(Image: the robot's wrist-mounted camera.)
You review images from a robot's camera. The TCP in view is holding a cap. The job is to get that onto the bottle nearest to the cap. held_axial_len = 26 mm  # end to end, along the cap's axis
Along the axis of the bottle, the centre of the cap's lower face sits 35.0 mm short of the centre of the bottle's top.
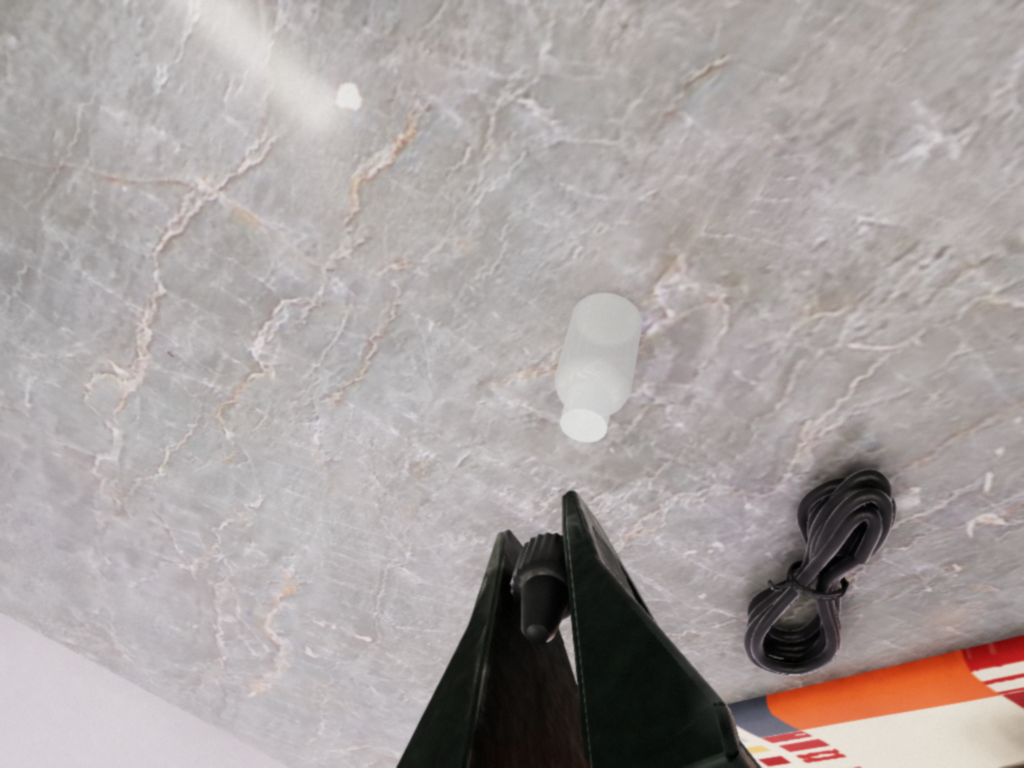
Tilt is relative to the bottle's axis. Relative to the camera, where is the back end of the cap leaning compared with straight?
Toward the camera
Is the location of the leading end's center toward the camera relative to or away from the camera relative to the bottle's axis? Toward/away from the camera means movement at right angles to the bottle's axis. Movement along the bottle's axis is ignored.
away
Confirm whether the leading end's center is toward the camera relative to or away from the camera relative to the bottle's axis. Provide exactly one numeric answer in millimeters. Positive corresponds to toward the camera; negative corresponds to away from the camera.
-8.1
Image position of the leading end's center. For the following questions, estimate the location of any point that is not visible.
(552, 563)
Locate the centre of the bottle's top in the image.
(583, 425)
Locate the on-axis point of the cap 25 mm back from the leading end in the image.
(537, 632)
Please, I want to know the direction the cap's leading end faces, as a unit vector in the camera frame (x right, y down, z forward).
[0.17, -0.30, 0.94]
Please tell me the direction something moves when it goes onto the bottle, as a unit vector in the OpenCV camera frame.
[0.22, -0.67, 0.71]
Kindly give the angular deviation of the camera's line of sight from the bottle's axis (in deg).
46°
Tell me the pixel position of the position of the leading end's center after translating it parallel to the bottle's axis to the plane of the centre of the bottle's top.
(578, 447)
